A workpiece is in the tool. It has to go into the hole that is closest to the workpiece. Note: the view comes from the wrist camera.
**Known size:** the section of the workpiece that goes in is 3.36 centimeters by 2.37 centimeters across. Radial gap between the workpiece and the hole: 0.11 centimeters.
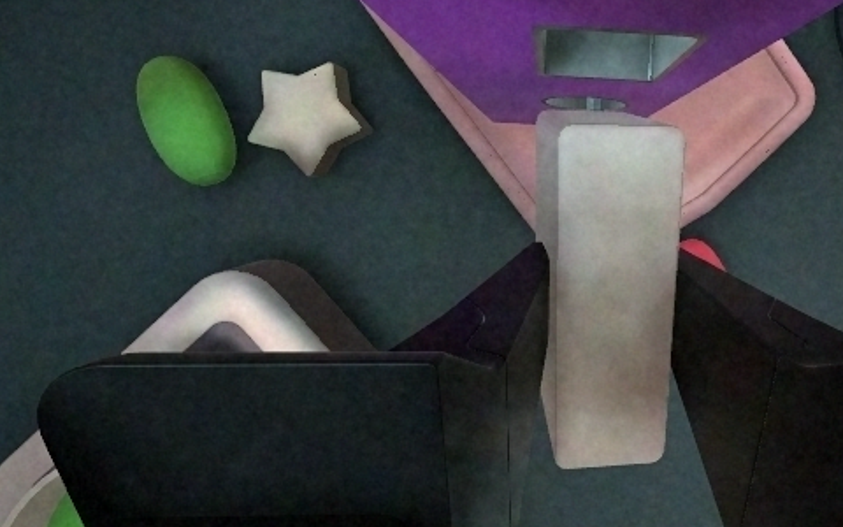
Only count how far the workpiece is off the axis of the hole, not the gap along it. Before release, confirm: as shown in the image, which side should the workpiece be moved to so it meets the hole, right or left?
Right
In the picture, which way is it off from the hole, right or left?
left
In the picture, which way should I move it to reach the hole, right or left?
right
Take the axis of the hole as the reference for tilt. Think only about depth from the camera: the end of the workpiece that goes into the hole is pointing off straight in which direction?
Toward the camera
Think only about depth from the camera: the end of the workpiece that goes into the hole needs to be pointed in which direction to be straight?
Away from the camera
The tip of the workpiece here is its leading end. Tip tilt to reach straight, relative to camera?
12° away from the camera.
